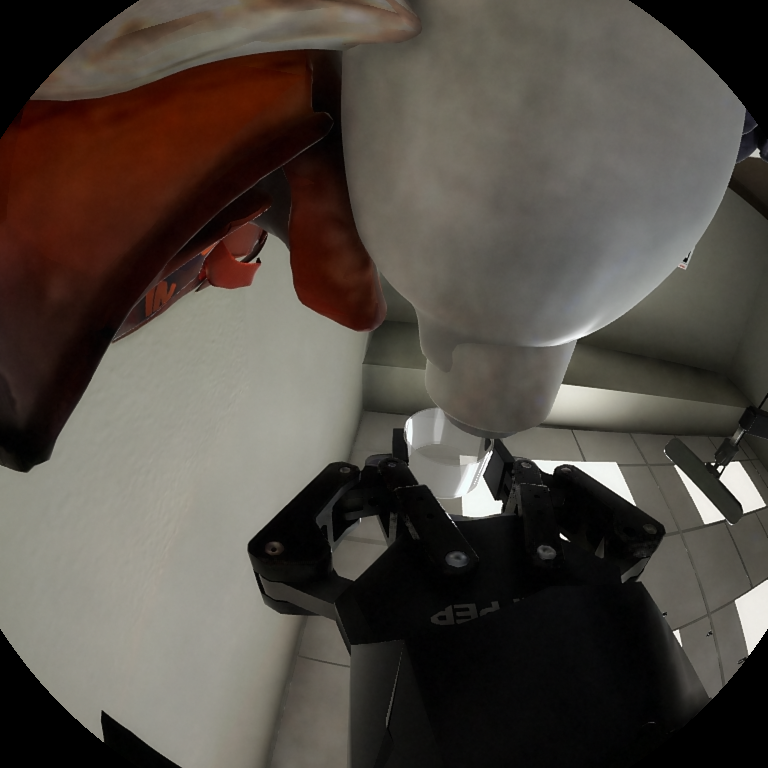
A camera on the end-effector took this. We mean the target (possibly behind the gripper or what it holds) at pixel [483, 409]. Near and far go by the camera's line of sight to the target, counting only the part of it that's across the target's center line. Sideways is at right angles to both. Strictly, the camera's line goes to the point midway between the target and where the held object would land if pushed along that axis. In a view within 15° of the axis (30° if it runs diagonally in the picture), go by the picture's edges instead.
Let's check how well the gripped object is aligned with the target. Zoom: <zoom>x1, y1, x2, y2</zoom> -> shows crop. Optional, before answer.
<zoom>390, 300, 620, 530</zoom>
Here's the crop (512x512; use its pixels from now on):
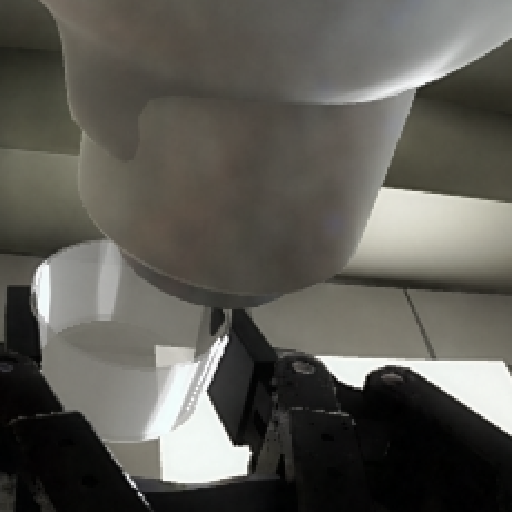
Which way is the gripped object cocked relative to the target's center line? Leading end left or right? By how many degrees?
Left, 1 degree
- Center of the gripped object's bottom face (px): (132, 297)
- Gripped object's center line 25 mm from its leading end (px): (116, 374)
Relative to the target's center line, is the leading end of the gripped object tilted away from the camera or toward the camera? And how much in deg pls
Away, 3 degrees
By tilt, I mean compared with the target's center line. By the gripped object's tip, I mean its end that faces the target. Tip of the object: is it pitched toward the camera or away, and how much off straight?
Away, 3°
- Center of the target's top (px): (208, 243)
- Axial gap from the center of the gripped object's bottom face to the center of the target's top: 18.3 mm
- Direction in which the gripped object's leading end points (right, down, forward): [0.03, -0.86, -0.51]
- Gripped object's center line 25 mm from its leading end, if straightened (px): (115, 370)
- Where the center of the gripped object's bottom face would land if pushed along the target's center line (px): (146, 232)
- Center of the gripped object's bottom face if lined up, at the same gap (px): (190, 306)
